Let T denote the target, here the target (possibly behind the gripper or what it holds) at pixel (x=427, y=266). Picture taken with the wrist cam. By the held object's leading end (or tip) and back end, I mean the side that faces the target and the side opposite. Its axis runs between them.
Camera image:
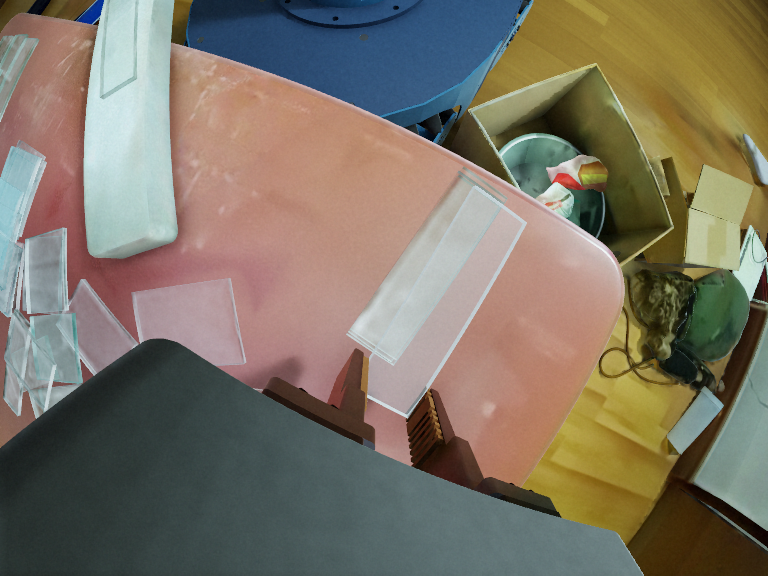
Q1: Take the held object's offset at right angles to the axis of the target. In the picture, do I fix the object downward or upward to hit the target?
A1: Fix it upward in the picture.
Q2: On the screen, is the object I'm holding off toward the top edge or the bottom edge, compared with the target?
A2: bottom
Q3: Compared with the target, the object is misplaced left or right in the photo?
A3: Right
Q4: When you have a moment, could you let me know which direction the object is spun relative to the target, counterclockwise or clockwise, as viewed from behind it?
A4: Counterclockwise
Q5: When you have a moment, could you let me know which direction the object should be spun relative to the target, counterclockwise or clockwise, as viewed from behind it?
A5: Clockwise
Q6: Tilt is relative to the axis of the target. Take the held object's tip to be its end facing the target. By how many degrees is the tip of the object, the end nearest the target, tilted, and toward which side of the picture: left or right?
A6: 6° to the left
